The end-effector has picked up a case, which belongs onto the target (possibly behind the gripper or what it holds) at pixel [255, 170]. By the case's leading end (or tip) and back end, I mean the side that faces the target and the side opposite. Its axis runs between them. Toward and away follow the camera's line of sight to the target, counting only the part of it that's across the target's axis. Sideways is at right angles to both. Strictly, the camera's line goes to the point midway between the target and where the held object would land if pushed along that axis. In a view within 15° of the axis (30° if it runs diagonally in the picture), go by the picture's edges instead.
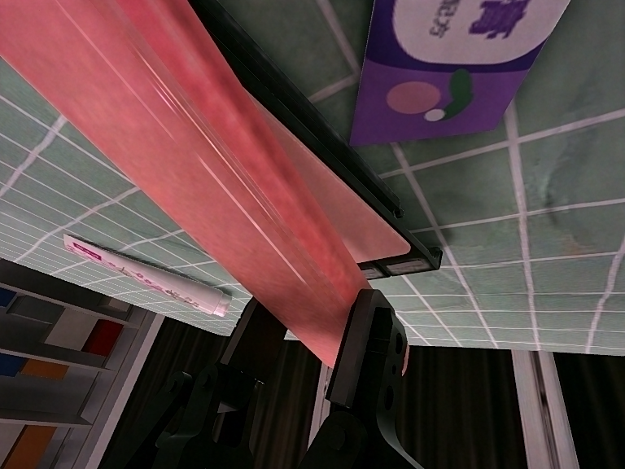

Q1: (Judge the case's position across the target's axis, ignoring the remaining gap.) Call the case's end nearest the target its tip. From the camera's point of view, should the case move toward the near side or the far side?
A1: Toward the far side.
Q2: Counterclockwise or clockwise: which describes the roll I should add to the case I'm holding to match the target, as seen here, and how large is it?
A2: Counterclockwise, 10°.
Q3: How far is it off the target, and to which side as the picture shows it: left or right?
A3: 8.7 mm to the right
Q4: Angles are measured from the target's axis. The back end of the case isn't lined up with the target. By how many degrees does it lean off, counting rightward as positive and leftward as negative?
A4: -13°
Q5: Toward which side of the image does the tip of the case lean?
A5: Right
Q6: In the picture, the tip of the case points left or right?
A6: right
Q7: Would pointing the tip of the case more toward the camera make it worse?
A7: No
